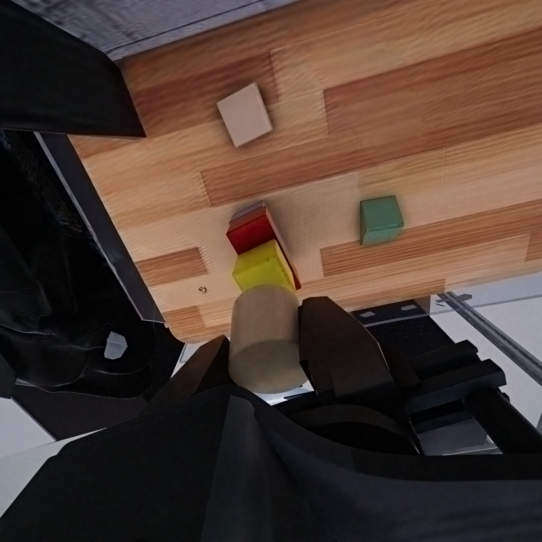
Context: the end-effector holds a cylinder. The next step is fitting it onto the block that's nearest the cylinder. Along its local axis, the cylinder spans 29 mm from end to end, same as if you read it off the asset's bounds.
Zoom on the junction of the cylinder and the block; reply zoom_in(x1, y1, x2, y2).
zoom_in(170, 160, 420, 410)
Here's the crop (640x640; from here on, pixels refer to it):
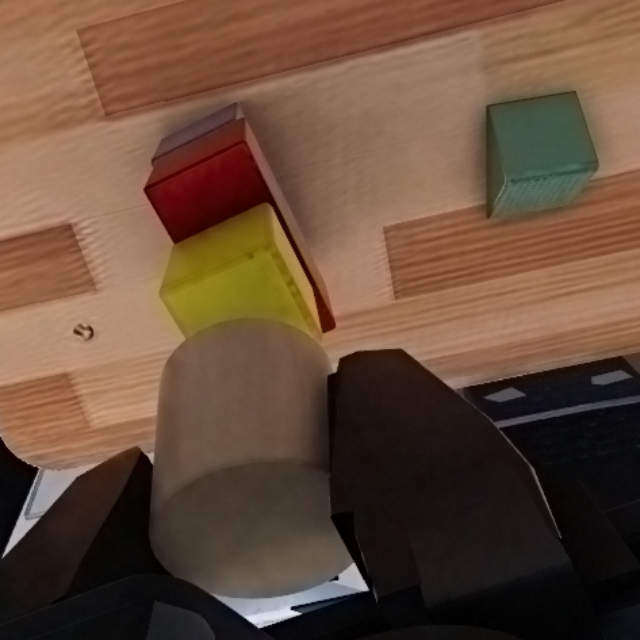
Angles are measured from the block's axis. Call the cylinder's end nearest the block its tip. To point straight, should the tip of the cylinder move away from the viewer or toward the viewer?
away
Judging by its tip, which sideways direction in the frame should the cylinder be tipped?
Right
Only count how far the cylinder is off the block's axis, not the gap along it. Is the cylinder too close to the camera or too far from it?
Too close
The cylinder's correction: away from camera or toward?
Away from the camera.
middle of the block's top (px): (241, 321)
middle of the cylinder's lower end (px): (247, 386)
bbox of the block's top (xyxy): [155, 242, 324, 391]
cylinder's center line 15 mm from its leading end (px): (254, 455)
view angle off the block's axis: 30°
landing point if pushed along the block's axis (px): (247, 283)
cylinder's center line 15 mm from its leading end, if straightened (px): (246, 447)
